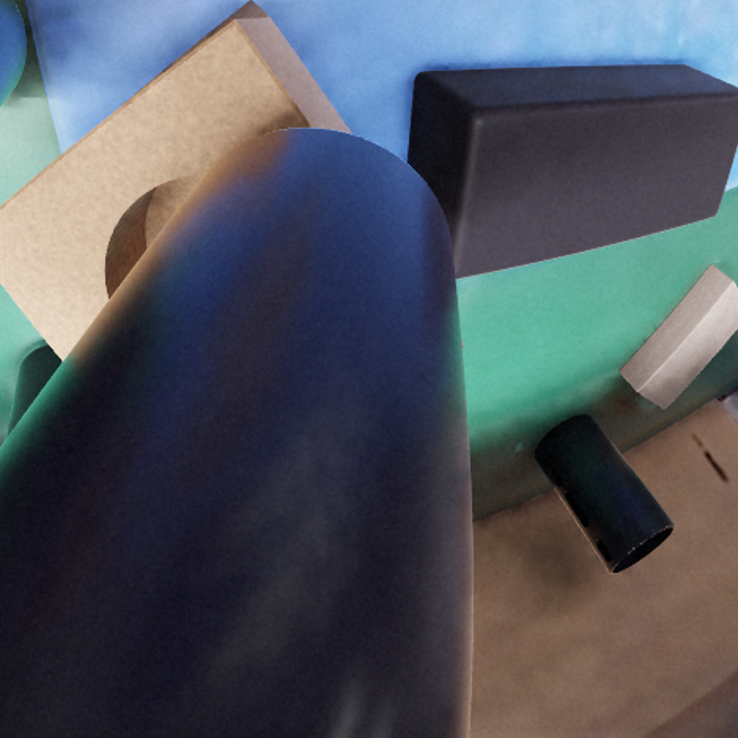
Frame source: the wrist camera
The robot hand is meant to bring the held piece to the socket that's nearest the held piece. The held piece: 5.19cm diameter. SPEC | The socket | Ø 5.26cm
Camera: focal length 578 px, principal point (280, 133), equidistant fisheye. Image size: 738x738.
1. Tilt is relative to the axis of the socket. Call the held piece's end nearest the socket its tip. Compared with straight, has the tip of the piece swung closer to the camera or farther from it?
closer

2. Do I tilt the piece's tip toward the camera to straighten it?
No.

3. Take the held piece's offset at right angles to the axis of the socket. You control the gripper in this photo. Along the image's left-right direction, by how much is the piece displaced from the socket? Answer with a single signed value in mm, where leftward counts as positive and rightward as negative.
-15.8 mm

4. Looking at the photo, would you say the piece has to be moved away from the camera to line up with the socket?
Yes

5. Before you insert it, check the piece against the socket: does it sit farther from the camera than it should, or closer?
Closer

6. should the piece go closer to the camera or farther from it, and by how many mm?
farther from the camera, 18.1 mm

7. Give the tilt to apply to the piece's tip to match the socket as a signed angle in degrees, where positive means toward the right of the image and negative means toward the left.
-2°

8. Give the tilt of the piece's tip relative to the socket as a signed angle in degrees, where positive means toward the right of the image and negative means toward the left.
+2°

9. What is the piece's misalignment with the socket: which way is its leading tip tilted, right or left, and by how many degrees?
Right, 2 degrees
